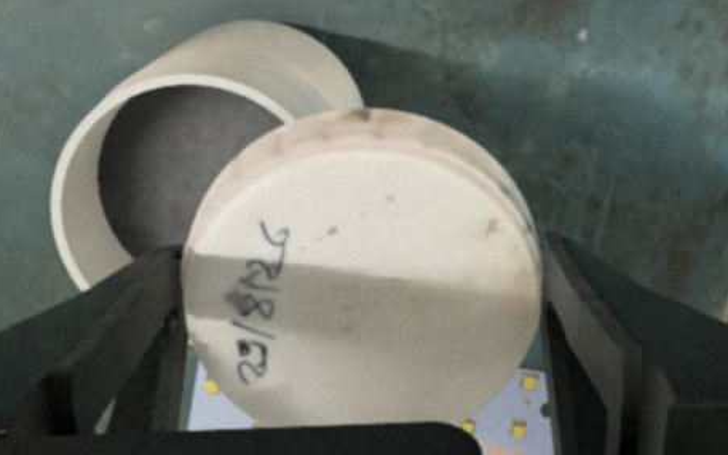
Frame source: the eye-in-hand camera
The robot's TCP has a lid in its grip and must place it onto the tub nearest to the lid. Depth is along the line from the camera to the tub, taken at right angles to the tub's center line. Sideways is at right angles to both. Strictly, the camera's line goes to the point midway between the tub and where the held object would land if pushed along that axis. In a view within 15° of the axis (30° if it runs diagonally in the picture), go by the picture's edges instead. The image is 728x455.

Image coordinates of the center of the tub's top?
(193, 213)
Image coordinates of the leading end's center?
(365, 262)
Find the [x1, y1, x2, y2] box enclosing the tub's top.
[50, 73, 335, 347]
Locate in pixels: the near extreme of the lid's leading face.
(442, 121)
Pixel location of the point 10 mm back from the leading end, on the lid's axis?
(364, 293)
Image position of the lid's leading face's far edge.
(294, 391)
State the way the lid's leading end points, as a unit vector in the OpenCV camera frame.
[-0.07, -0.39, 0.92]
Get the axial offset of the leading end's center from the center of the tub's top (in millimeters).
7.9
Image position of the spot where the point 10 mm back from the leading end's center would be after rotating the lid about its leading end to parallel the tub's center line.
(360, 282)
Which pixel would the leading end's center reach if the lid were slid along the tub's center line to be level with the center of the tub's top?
(368, 248)
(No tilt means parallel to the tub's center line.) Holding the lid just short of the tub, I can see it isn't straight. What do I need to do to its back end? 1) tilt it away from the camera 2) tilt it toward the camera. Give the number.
2
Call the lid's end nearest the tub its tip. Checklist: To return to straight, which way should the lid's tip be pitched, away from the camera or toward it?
The tip should be pitched 9.5° away from the camera.
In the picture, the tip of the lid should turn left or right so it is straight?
right
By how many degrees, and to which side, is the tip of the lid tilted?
8.5° to the left
